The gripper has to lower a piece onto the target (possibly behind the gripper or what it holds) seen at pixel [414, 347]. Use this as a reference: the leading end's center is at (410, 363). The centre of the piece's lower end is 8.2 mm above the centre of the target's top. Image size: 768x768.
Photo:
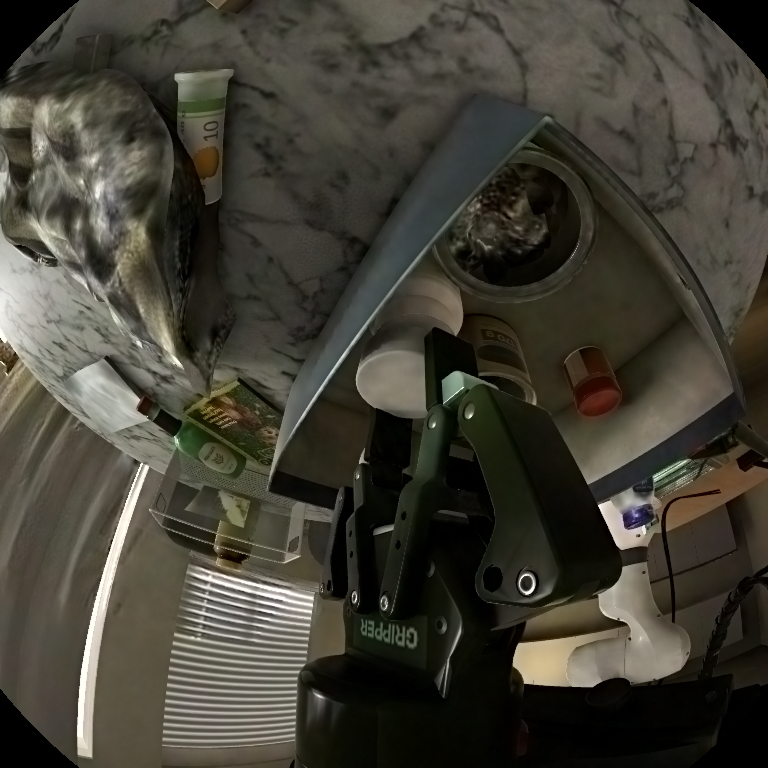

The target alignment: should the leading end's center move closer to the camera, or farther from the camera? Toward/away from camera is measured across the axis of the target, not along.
Closer
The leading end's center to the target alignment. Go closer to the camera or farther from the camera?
Closer
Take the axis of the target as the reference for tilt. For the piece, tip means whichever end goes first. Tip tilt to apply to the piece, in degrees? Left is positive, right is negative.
+4.4°
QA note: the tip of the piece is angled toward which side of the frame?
Right
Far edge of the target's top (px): (414, 375)
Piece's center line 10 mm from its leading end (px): (408, 380)
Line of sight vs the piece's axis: 47.4°
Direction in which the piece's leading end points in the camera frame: [0.14, -0.77, 0.62]
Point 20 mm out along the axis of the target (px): (414, 378)
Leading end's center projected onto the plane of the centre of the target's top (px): (410, 351)
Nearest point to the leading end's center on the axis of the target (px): (414, 359)
